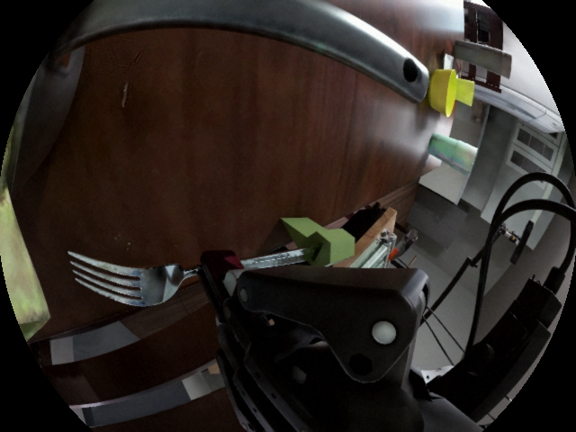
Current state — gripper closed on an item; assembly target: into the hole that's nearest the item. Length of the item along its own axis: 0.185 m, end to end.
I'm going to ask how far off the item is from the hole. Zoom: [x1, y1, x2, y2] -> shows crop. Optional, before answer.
[240, 200, 340, 300]
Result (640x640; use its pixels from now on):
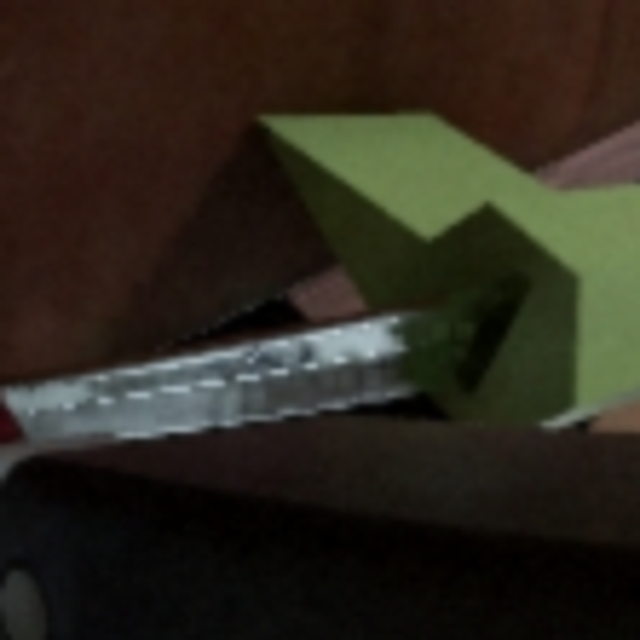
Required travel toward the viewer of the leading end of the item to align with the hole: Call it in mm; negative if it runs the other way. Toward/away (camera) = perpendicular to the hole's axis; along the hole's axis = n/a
1.5
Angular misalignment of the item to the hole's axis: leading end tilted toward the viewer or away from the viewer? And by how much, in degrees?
away, 5.1°
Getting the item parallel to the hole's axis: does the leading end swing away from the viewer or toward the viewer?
toward
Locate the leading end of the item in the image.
[473, 332]
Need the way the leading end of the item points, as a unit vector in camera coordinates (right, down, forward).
[0.67, 0.02, 0.74]
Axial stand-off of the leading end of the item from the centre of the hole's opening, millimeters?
1.2 mm
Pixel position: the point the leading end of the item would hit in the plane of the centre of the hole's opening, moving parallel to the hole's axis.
[478, 331]
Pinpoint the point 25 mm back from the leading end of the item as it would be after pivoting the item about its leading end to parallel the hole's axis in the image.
[353, 358]
